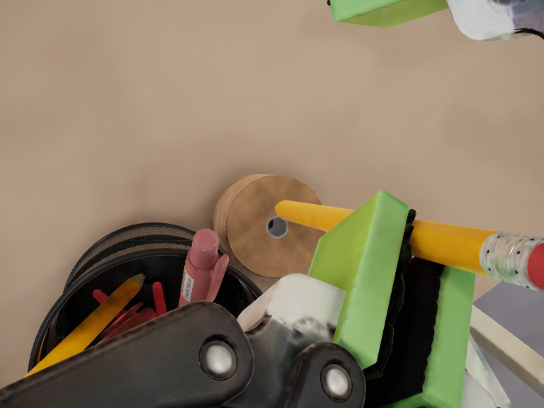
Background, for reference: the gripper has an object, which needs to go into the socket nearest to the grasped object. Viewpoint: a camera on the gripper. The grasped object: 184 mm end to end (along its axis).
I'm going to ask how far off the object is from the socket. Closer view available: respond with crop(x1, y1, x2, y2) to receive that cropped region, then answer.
crop(210, 160, 310, 260)
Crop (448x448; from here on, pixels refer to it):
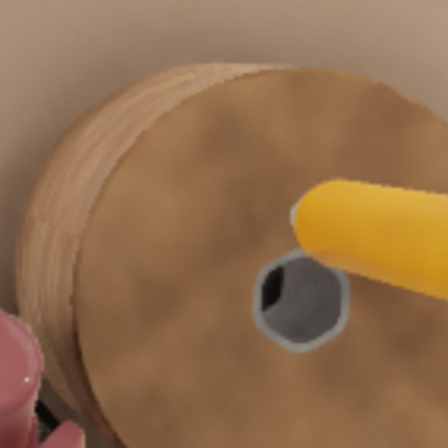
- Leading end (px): (291, 213)
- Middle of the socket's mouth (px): (301, 300)
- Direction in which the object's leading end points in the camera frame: [-0.20, -0.04, 0.98]
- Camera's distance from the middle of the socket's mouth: 26.6 cm
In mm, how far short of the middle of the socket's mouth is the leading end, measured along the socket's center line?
Can't tell exactly when looking along the axis: about 0 to 23 mm. A side view would settle it.
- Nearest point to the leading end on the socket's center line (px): (310, 303)
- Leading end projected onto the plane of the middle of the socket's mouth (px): (283, 211)
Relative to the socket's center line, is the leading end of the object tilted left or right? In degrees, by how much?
1° right
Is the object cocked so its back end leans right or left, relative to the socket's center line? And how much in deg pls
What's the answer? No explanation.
1° left
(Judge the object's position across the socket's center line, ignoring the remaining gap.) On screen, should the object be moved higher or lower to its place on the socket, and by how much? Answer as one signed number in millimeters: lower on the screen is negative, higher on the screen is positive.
-8.3 mm
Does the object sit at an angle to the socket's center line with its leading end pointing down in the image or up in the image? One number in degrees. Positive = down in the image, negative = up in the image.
1
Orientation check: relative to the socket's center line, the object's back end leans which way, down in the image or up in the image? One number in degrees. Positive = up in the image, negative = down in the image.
1
